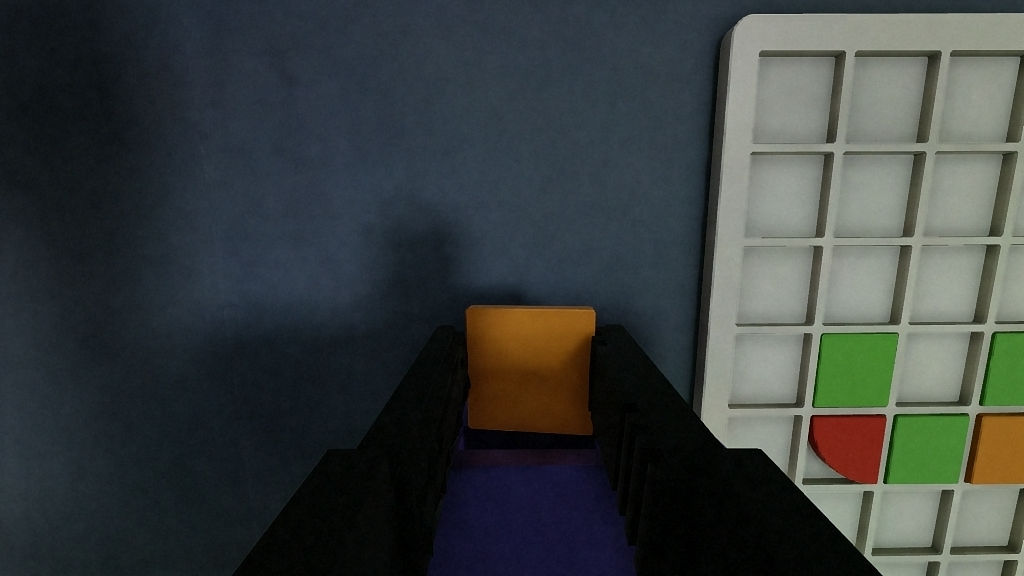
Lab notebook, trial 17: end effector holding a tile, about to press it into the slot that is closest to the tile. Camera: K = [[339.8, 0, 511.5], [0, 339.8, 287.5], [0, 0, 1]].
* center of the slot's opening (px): (531, 436)
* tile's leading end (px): (529, 427)
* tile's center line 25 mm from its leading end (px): (529, 312)
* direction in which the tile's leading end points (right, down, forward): [0.01, 0.99, 0.12]
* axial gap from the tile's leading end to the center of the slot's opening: 3.3 mm
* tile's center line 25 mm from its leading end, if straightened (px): (530, 313)
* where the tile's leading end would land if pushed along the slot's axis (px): (529, 441)

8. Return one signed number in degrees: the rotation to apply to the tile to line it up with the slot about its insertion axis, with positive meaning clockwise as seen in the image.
-7

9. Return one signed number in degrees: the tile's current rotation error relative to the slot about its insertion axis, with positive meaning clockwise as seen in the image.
7

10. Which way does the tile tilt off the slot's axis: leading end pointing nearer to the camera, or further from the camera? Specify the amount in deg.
nearer, 1°

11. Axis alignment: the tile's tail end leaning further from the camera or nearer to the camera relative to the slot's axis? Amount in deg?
further, 1°

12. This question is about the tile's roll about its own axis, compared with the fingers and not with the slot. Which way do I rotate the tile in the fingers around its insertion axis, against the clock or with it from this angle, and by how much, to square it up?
Against the clock, 6°

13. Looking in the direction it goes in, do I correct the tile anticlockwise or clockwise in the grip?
anticlockwise

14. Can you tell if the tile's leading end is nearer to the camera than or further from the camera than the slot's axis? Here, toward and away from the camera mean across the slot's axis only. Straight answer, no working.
nearer
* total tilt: 1°
